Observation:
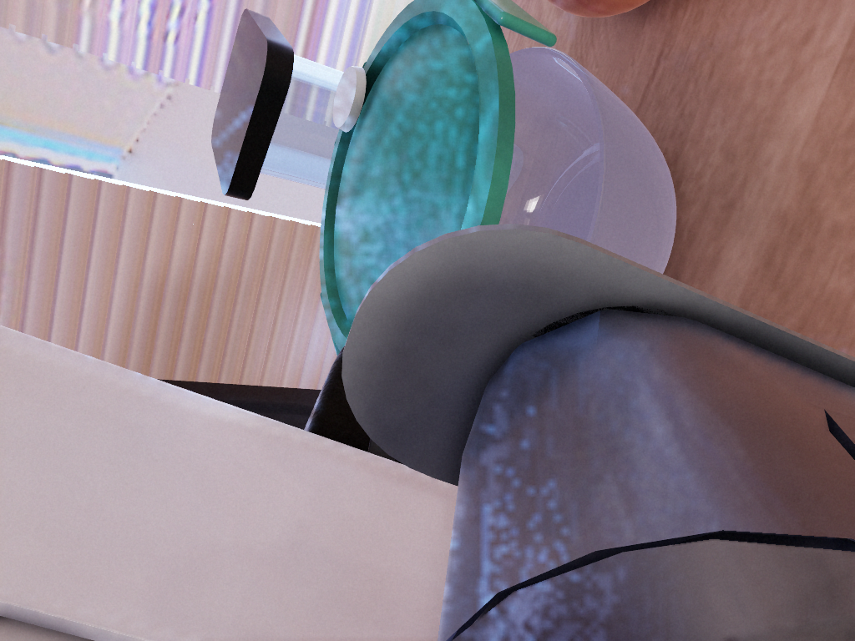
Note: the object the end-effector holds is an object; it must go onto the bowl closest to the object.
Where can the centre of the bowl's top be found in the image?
[483, 211]
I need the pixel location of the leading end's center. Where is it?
[438, 199]
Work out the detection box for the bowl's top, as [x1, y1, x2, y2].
[406, 46, 604, 369]
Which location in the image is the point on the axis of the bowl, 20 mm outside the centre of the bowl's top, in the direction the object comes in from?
[445, 200]
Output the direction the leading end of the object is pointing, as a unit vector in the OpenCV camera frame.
[0.86, 0.11, 0.50]
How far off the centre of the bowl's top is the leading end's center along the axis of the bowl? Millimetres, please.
26.7 mm
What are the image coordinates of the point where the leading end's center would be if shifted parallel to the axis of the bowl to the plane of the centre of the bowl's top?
[491, 213]
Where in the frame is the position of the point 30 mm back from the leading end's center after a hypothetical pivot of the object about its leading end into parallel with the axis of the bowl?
[372, 182]
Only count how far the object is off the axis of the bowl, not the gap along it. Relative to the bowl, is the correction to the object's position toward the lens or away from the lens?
Away from the lens
